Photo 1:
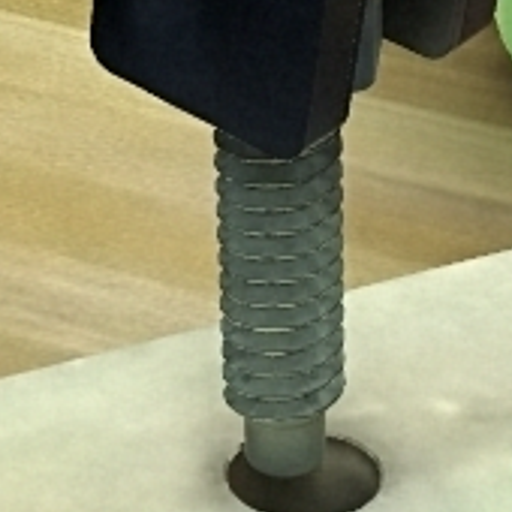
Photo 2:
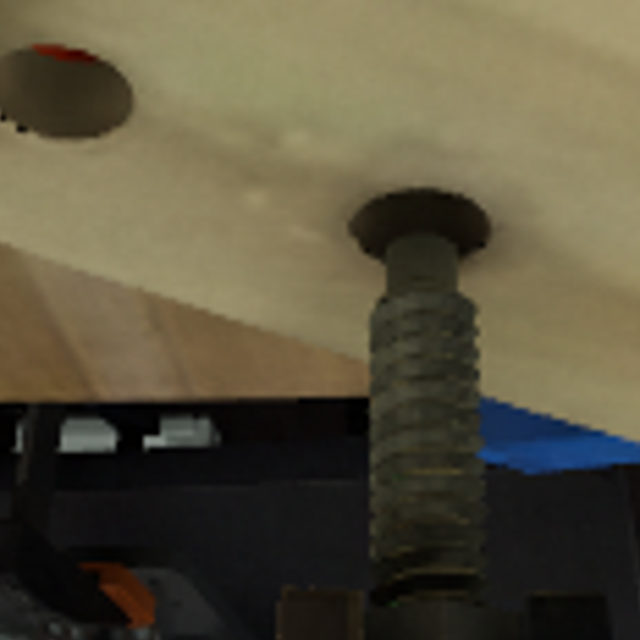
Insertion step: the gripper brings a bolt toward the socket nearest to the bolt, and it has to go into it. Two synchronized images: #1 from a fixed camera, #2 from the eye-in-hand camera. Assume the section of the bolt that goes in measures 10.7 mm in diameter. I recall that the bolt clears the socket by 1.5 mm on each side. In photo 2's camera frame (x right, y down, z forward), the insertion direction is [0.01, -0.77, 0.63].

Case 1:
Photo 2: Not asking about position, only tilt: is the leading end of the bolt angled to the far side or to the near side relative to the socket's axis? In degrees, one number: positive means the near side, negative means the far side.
2
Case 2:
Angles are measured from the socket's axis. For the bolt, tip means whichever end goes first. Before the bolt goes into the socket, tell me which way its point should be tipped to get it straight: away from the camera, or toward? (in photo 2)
Away
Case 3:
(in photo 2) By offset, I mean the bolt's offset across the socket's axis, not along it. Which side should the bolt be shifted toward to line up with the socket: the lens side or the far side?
the lens side
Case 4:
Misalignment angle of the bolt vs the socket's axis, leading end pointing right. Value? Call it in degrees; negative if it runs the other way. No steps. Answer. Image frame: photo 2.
-1
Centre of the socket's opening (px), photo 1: (303, 473)
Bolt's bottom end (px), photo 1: (285, 457)
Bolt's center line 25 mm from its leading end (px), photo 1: (279, 223)
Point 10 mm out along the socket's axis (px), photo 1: (305, 382)
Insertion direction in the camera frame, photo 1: [0.06, 0.84, 0.54]
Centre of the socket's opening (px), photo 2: (420, 230)
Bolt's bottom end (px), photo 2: (420, 249)
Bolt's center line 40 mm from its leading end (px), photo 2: (430, 621)
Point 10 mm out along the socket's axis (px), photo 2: (421, 313)
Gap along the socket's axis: 1.1 mm
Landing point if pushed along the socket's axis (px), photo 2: (420, 240)
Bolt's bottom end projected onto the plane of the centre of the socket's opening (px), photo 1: (285, 466)
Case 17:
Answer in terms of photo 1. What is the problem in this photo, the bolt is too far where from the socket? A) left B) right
A
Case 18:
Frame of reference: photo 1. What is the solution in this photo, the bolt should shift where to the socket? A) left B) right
B
